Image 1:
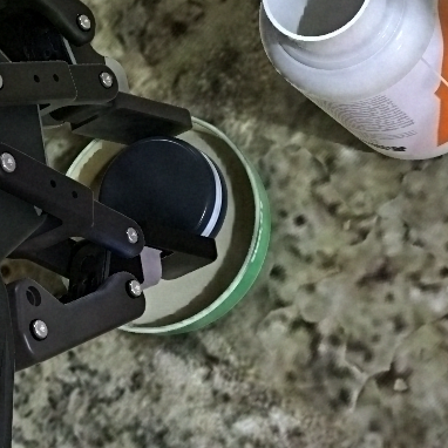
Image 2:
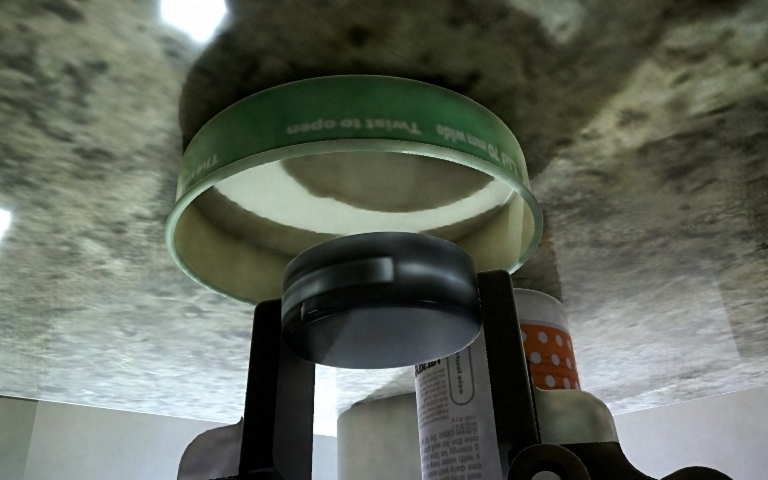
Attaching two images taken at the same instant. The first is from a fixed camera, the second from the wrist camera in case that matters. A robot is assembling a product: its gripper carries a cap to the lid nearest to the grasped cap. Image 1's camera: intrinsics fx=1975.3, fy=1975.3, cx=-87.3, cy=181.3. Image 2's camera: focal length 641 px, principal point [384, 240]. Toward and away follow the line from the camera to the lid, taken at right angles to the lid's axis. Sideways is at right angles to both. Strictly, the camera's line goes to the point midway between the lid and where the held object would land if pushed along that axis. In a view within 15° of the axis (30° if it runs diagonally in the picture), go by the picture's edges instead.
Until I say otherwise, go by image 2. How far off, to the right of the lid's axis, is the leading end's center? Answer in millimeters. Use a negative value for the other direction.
4.3

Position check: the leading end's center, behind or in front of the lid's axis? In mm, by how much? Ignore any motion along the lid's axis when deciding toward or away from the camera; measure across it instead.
7.4 mm behind

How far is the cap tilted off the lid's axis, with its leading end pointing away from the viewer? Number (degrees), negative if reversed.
1

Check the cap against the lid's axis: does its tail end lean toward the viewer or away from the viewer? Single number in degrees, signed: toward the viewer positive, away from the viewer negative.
1

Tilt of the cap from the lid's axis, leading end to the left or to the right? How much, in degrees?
1° left

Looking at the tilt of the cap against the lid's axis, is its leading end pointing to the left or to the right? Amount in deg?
1° left
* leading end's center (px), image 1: [170, 205]
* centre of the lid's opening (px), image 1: [152, 221]
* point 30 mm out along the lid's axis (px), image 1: [114, 201]
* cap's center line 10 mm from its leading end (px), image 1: [157, 198]
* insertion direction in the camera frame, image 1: [0.49, 0.22, 0.84]
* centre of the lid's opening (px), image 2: [357, 253]
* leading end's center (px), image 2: [378, 276]
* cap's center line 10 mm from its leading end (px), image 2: [381, 321]
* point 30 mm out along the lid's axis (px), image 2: [362, 403]
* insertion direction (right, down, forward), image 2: [-0.05, -0.89, 0.45]
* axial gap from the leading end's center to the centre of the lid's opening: 2.2 mm
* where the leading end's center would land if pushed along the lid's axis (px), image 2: [378, 267]
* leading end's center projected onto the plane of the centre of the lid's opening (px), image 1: [173, 206]

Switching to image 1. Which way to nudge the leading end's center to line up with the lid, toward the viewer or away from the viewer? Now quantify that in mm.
4.1 mm away
